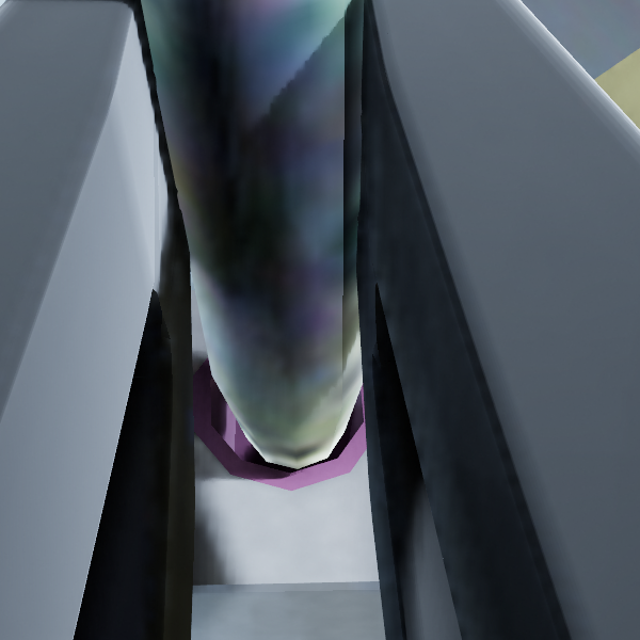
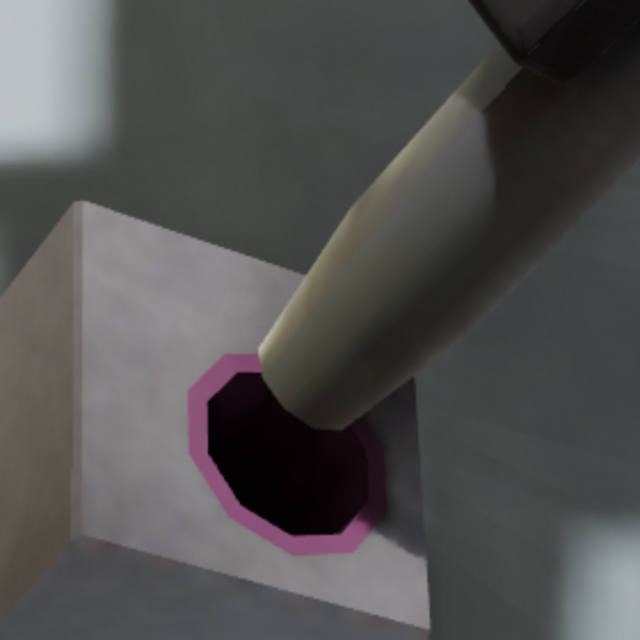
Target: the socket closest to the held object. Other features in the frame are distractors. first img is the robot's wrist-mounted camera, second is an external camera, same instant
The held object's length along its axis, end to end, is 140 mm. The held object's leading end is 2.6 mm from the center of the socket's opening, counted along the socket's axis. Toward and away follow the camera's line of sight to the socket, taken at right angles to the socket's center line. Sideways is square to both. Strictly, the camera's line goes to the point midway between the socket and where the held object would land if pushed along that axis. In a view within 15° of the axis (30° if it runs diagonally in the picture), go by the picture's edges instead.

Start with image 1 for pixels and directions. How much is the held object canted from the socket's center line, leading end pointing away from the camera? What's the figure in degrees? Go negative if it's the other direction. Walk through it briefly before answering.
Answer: If it were straight, the held object would be seen about 30° from end-on
It's seen about 22° from end-on
Its rear end leans 30 - 22 = 8° nearer to the camera, so its leading end points further from the camera
So: 8
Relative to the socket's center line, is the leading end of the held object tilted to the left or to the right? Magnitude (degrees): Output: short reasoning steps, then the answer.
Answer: Leading end at (294, 418)
30 mm back along its center line: (274, 156)
If it were straight, that would be at (329, 84)
The difference has a component of 46.3 px to the left
At about 22.52 px/mm, that's 46.3 / 22.52 = 2.1 mm
Its rear end leans asin(2.1 / 30) = 4° that way, so its leading end points to the right
So: right, 4 deg
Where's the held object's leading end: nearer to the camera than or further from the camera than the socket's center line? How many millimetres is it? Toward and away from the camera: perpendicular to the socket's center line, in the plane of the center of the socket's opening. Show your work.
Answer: Image 1: leading end at (294, 418), socket at (286, 399)
Image 2: leading end at (307, 382), socket at (288, 453)
Let g be the gap along the axis, d the offset away from image 1's camera, and s the offset to the right in image 1
s ≈ 0.6 mm
In image 1 it looks -1.1 mm out along the axis: 0.51 g + 0.86 d - 0.01 s = -1.1
In image 2 it looks 3.4 mm out along the axis: 0.7 g - 0.62 d - 0.34 s = 3.4
Solving: g = 2.6 mm, d = -2.8 mm
So: nearer, 2.8 mm
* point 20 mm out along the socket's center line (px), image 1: (304, 209)
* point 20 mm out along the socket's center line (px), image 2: (486, 248)
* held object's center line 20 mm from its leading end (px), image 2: (530, 143)
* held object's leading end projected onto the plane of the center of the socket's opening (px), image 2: (283, 407)
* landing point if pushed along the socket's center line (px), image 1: (292, 439)
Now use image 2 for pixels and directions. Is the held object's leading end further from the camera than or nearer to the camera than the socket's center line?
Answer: further
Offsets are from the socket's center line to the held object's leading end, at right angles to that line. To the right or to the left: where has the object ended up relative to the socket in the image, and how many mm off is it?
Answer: To the left, 1.9 mm
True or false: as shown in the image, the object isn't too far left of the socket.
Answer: False
